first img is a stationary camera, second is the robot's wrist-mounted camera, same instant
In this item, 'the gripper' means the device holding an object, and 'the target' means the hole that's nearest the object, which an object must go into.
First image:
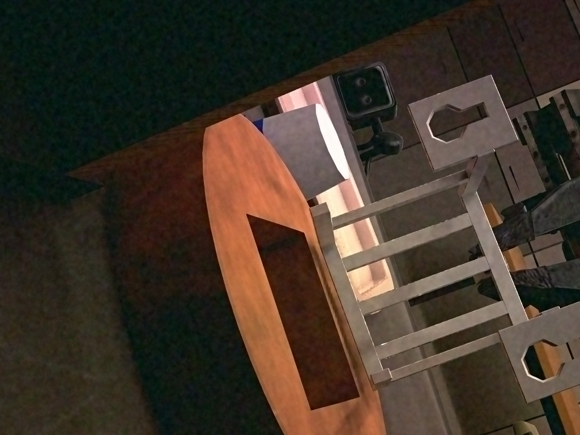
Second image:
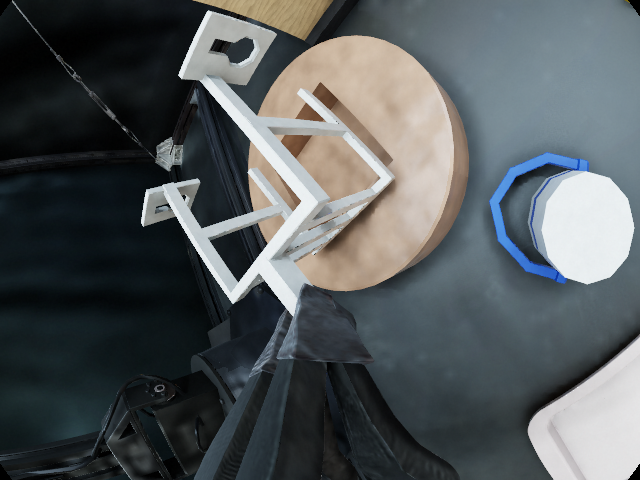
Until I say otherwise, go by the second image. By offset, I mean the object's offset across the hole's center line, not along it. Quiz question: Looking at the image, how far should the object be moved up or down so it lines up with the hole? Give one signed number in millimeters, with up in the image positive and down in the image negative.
+8.6 mm
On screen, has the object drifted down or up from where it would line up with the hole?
Down
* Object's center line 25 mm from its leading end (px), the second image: (286, 177)
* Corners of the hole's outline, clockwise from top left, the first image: (245, 213), (304, 232), (360, 397), (311, 410)
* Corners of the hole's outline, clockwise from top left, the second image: (320, 81), (393, 159), (317, 241), (269, 160)
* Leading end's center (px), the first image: (342, 306)
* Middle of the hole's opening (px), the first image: (307, 311)
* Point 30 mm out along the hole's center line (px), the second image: (281, 154)
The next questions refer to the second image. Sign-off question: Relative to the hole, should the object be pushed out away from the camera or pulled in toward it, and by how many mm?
Out away from the camera, 8.2 mm
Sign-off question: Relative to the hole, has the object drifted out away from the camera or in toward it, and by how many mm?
In toward the camera, 8.2 mm
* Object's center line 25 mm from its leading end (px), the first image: (402, 284)
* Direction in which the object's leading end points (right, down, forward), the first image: [-0.94, 0.34, 0.00]
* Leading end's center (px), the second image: (313, 172)
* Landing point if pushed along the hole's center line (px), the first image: (316, 315)
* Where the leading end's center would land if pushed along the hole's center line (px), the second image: (326, 173)
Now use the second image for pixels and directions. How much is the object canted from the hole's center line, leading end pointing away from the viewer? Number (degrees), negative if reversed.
11
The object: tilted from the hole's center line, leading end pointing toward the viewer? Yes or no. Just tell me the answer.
No
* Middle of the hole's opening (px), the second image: (318, 158)
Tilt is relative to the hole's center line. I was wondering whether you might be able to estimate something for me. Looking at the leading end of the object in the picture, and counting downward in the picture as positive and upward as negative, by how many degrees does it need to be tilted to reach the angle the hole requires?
+7°
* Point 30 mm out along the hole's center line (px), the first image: (379, 285)
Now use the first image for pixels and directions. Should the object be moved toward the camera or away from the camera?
toward the camera
